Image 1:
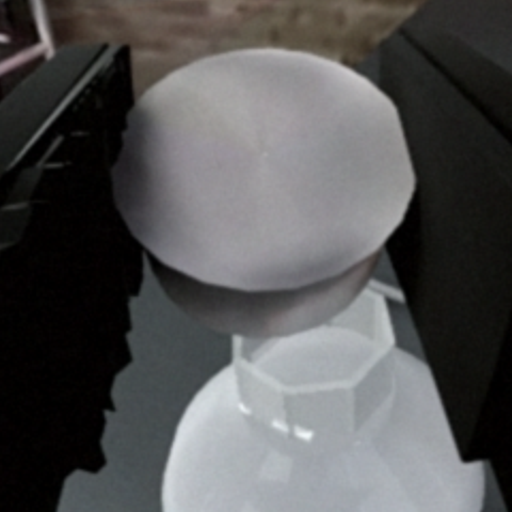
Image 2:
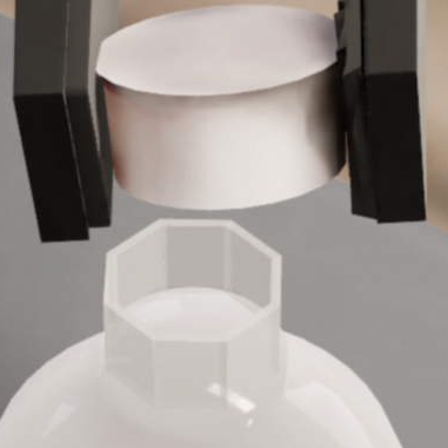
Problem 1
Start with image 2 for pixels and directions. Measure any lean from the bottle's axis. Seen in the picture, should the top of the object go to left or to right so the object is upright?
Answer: right
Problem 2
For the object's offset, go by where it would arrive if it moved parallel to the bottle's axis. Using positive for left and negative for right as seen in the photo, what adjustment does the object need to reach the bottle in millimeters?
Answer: +5.2 mm
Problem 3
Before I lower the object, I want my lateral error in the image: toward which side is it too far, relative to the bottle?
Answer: The right.
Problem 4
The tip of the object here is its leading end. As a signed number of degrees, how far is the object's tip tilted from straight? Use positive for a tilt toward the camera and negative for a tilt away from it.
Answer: +20°
